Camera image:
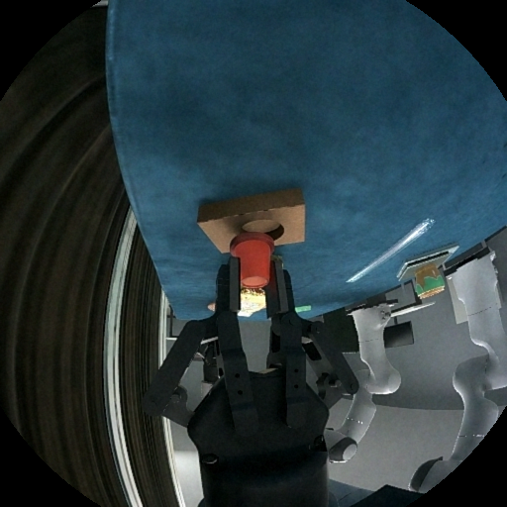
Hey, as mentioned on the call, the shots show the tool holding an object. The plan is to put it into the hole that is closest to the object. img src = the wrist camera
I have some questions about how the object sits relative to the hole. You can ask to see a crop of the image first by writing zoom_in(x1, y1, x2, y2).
zoom_in(180, 180, 320, 320)
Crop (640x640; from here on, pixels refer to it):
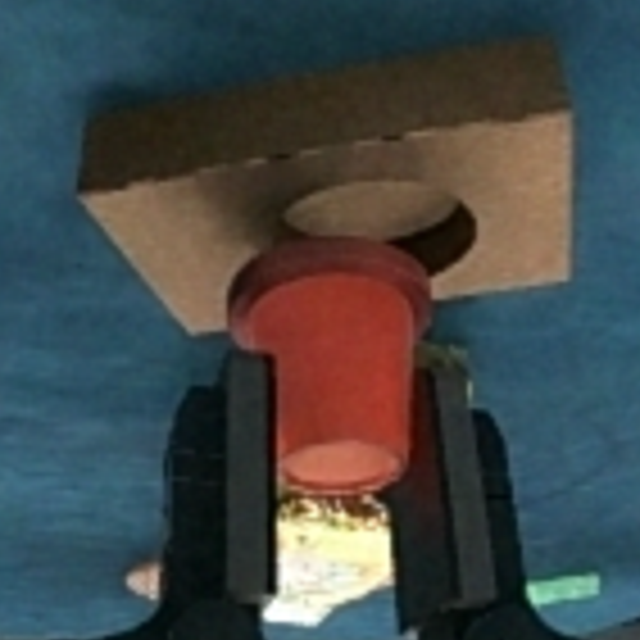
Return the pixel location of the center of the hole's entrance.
[373, 240]
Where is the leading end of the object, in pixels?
[328, 295]
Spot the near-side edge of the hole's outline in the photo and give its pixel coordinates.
[372, 181]
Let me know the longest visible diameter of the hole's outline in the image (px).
209 px
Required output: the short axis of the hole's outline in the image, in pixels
108 px
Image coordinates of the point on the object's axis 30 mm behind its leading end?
[339, 465]
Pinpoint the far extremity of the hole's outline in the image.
[375, 289]
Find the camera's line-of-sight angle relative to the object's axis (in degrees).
56.1 deg
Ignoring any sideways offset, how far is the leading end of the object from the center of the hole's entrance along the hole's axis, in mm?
12 mm
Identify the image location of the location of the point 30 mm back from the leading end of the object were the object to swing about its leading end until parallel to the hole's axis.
[338, 473]
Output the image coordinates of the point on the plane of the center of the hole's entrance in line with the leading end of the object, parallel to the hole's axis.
[325, 234]
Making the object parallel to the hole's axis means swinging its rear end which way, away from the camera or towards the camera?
away
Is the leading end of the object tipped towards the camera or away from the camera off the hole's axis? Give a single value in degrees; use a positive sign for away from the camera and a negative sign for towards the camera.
6.0
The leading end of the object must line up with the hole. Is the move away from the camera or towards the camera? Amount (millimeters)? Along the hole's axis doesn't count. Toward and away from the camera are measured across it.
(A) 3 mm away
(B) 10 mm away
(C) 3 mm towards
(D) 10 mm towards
A
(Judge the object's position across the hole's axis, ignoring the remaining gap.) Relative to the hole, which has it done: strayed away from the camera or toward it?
toward
